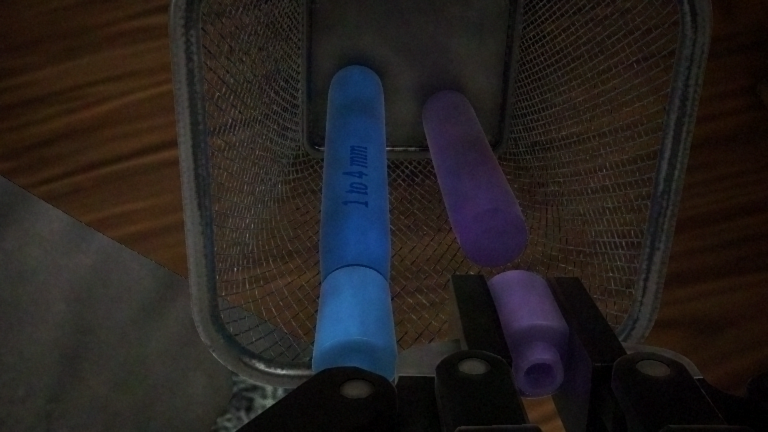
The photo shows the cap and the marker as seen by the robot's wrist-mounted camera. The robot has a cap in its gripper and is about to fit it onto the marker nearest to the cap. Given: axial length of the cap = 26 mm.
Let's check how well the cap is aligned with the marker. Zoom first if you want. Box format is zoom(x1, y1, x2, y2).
zoom(300, 150, 580, 430)
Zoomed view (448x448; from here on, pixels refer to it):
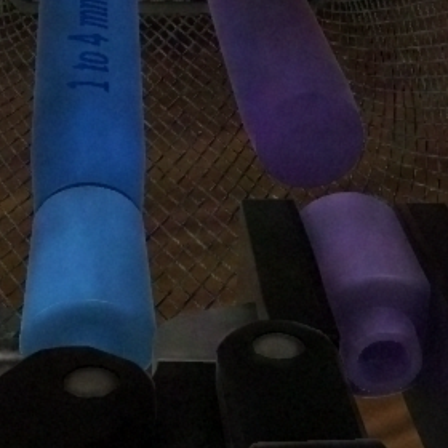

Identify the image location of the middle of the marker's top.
(310, 141)

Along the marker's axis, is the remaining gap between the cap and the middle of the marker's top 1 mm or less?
no

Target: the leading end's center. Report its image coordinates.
(343, 241)

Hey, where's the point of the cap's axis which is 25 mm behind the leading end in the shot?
(380, 358)

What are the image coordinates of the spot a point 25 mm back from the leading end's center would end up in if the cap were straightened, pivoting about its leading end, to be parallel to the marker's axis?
(381, 356)

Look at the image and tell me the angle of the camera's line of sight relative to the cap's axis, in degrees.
34°

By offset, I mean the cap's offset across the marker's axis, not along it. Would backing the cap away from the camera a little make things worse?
Yes

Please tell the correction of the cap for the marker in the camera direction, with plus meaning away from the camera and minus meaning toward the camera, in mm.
-6 mm

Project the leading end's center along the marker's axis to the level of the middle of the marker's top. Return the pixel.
(321, 175)

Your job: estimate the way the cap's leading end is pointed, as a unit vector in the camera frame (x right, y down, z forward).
[-0.02, -0.44, 0.90]

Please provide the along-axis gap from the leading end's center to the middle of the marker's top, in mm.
18 mm

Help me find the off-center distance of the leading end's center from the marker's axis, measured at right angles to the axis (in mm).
6 mm
